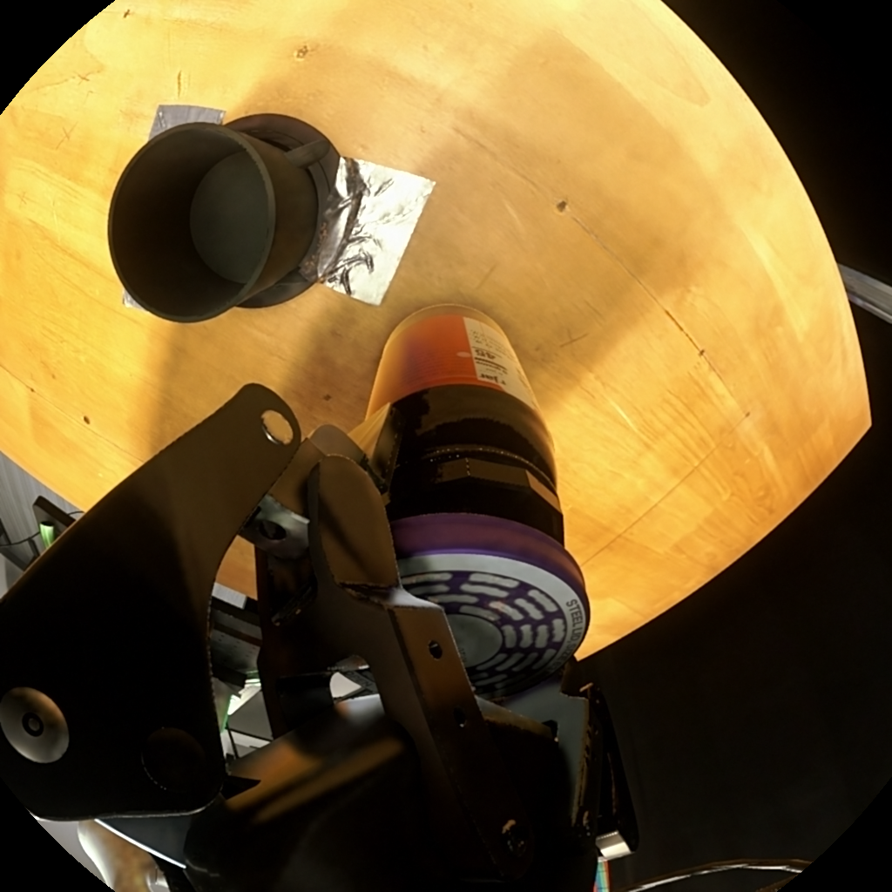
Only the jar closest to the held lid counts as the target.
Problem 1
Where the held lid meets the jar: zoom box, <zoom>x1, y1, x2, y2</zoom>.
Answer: <zoom>210, 350, 630, 770</zoom>
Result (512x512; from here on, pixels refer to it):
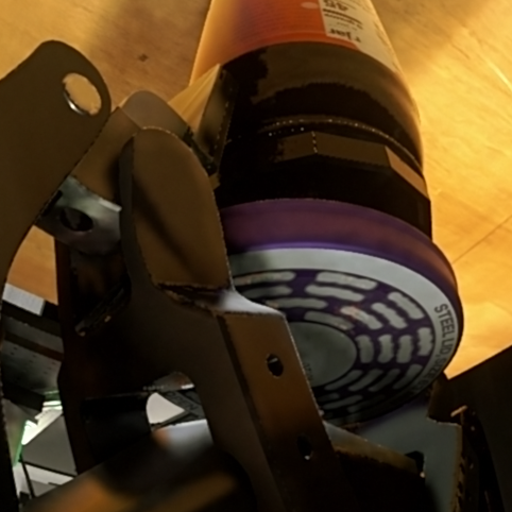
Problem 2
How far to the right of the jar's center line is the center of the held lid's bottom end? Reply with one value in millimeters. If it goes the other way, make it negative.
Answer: -5
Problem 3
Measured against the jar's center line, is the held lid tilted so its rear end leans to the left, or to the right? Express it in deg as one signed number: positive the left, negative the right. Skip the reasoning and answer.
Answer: +1
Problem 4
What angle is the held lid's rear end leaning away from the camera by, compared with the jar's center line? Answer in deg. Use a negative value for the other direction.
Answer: -10
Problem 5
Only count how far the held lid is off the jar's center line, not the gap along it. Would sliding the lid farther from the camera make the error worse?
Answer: No
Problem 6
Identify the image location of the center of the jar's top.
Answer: (309, 249)
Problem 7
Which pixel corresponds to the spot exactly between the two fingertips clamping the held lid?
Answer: (293, 185)
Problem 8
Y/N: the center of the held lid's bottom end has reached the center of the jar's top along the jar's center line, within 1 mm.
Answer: no
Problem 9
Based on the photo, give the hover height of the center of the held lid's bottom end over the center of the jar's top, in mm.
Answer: 23 mm
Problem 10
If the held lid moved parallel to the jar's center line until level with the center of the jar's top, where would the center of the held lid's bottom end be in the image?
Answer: (287, 240)
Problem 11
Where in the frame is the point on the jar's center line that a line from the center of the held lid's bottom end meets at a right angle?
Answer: (316, 335)
